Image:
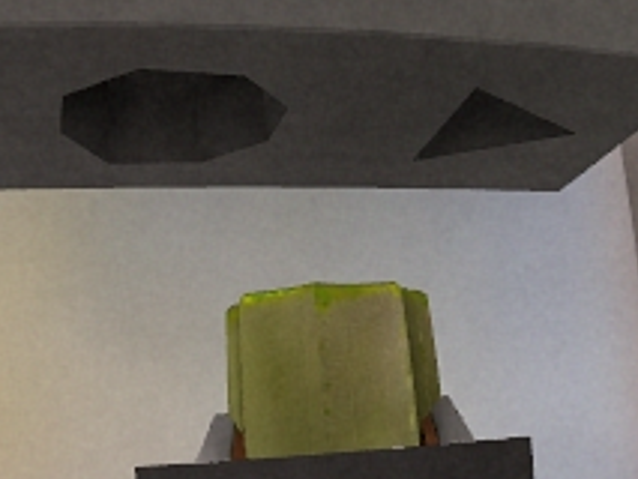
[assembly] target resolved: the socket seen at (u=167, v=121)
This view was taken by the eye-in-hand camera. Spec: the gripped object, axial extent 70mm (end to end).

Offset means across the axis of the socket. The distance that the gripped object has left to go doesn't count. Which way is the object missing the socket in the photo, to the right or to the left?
It's missing it to the right.
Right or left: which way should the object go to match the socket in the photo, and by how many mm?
Left, 26.6 mm
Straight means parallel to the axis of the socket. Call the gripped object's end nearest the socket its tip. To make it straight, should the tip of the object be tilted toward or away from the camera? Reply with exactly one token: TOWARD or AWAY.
AWAY
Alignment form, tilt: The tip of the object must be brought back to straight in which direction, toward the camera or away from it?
The tip must be brought back 5° away from the camera.
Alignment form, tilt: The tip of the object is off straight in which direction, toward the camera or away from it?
The tip is off straight by 5° toward the camera.
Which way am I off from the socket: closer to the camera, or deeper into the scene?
Deeper into the scene.
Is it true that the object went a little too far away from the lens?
Yes
